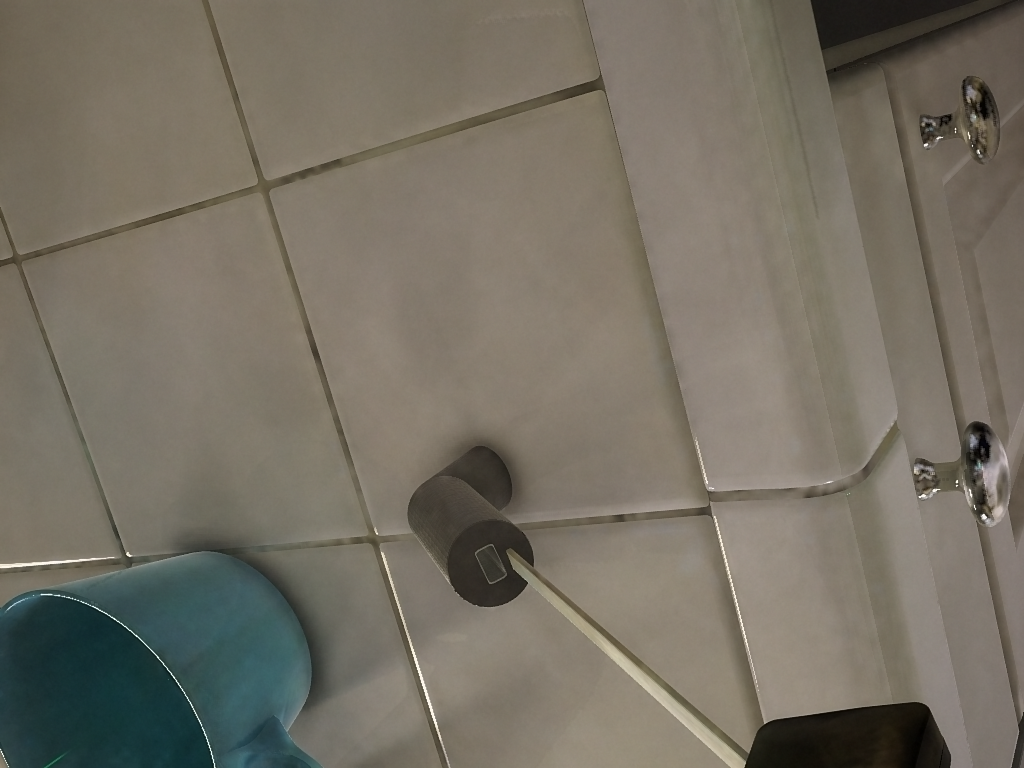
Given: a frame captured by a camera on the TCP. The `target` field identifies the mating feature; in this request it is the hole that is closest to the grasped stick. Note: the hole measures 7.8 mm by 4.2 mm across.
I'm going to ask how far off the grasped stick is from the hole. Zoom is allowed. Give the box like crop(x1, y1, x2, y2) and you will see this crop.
crop(470, 510, 570, 610)
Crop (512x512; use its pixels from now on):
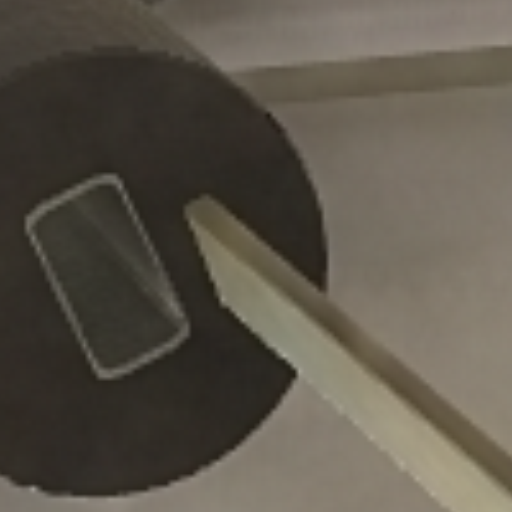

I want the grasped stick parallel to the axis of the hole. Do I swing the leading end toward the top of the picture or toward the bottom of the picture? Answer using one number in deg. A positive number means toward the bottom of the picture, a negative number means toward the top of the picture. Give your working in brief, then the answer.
Leading end at (216, 249)
30 mm back along its center line: (443, 451)
If it were straight, that would be at (396, 429)
The difference has a component of 25.8 px toward the bottom of the picture
At about 25.87 px/mm, that's 25.8 / 25.87 = 1.0 mm
Its back end leans asin(1.0 / 30) = 2° that way, so its leading end points toward the top of the picture
Answer: 2

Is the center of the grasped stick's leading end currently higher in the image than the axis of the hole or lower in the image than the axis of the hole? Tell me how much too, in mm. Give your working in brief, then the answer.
Leading end at (216, 249), hole at (107, 276)
Gap along the axis ≈ 7.2 mm
Pushed straight in, it lands at (179, 212)
Its miss has a component of 60.3 px toward the top of the picture
Scale that way ≈ 22.58 px/mm
Offset = 60.3 / 22.58 = 2.7 mm
Answer: 2.7 mm higher

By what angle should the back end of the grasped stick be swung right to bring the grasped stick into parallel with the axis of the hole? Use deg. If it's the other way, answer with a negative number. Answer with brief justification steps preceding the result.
Leading end at (216, 249)
30 mm back along its center line: (443, 451)
If it were straight, that would be at (396, 429)
The difference has a component of 48.2 px right
At about 25.56 px/mm, that's 48.2 / 25.56 = 1.9 mm
Its back end leans asin(1.9 / 30) = 4° that way, so its leading end points left
Answer: -4
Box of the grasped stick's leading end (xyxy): [182, 192, 250, 307]
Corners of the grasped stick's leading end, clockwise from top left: (182, 205), (210, 192), (250, 293), (223, 307)
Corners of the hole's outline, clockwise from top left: (27, 221), (112, 176), (188, 331), (103, 376)
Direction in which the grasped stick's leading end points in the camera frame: [-0.29, -0.12, 0.95]
